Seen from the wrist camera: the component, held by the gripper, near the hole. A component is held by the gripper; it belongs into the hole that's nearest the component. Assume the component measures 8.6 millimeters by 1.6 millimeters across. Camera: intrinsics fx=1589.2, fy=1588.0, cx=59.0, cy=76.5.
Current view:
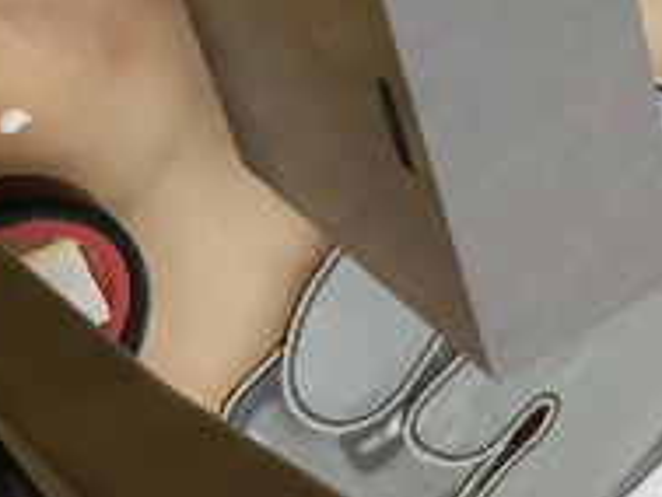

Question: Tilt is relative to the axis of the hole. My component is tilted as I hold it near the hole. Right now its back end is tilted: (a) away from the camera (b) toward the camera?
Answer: a

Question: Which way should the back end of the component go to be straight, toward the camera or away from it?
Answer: Toward the camera, by 12.0°.

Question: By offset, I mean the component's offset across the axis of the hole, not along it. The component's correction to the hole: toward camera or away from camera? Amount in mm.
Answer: Toward camera, 8.8 mm.

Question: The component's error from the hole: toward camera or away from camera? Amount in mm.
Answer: Away from camera, 8.8 mm.

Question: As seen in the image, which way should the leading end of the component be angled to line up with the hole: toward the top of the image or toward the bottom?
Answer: top

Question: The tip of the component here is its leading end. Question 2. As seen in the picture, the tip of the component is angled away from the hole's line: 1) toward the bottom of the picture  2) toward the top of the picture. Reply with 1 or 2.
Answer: 1
